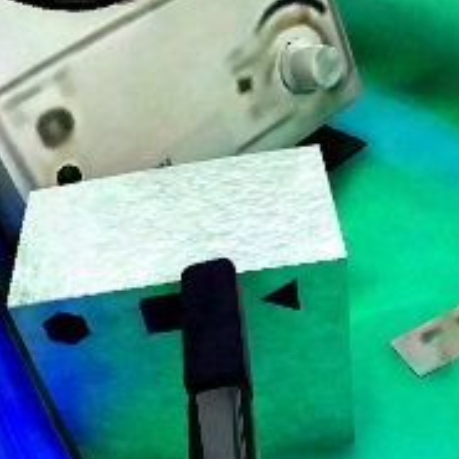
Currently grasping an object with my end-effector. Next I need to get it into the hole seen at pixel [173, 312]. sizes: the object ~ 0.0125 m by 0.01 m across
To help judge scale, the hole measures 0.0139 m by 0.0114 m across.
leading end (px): [210, 274]
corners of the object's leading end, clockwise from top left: [180, 263], [230, 252], [240, 284], [192, 295]
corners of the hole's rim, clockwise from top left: [140, 300], [197, 291], [205, 324], [150, 332]
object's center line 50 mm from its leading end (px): [221, 445]
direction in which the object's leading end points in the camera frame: [-0.06, -0.73, 0.68]
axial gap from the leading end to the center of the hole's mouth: 0.002 m
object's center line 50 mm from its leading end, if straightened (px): [221, 454]
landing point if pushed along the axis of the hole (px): [210, 267]

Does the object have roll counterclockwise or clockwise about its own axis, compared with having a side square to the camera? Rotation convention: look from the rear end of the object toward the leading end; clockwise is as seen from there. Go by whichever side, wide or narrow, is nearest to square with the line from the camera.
counterclockwise

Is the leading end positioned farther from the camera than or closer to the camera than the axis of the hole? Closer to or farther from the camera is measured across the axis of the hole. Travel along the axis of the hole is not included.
closer

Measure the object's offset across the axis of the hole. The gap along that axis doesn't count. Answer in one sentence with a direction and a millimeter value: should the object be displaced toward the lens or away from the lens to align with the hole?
It should be displaced 14 mm away from the lens.

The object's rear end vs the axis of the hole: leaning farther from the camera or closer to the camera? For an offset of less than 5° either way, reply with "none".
none
